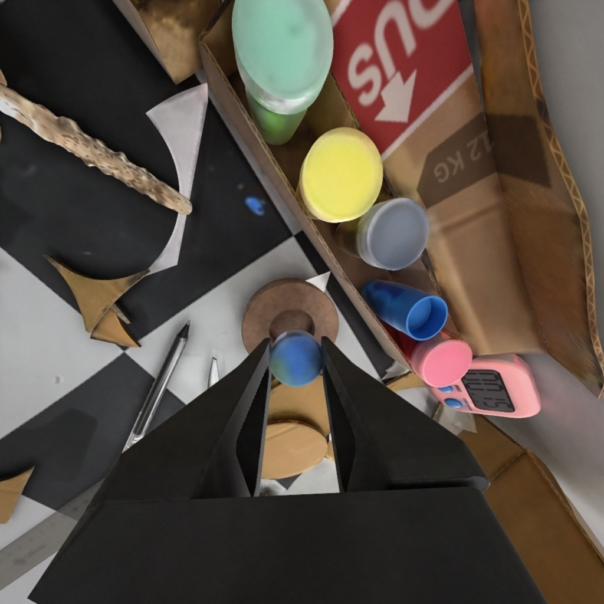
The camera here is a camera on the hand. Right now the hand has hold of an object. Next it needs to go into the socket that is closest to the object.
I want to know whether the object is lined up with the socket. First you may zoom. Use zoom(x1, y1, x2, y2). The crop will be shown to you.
zoom(230, 280, 350, 400)
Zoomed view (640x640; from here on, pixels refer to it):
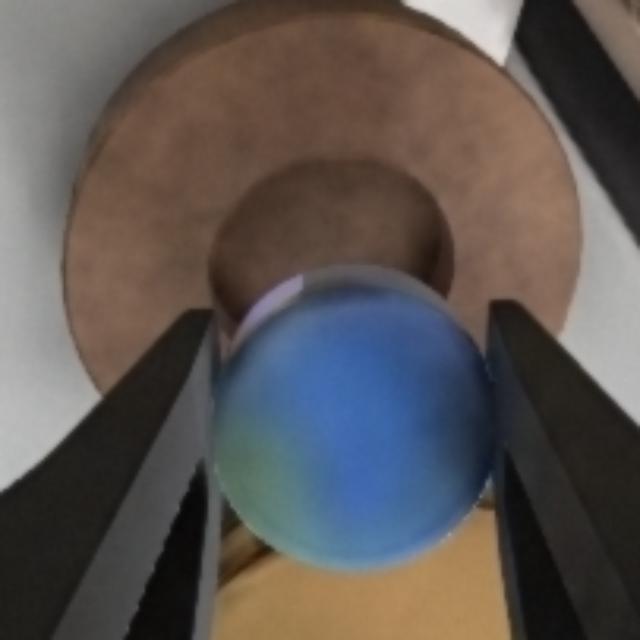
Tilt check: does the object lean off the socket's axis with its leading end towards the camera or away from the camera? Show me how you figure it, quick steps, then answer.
If it were straight, the object would be seen about 32° from end-on
It's seen about 17° from end-on
Its back end leans 32 - 17 = 15° towards the camera, so its leading end points away from the camera
Answer: Away
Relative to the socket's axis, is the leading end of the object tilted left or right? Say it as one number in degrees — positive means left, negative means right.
-3
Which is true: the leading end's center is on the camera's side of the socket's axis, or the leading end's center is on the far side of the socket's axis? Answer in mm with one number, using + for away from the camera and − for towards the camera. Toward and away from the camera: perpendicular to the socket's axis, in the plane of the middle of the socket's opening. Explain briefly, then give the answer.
Leading end at x=352, y=394, socket at x=333, y=271
Gap along the axis ≈ 14.0 mm
Pushed straight in, it lands at x=333, y=333
Its miss has a component of 58.8 px away from the camera
Scale that way ≈ 7.56 px/mm
Offset = 58.8 / 7.56 = 7.8 mm
Answer: 7.8
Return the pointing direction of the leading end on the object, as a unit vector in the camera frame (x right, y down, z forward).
[-0.06, -0.05, 1.00]
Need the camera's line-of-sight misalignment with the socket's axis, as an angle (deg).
26
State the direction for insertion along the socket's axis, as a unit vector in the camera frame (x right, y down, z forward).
[-0.19, -0.29, 0.94]
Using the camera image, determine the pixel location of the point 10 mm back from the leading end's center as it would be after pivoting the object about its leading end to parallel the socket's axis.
x=368, y=446
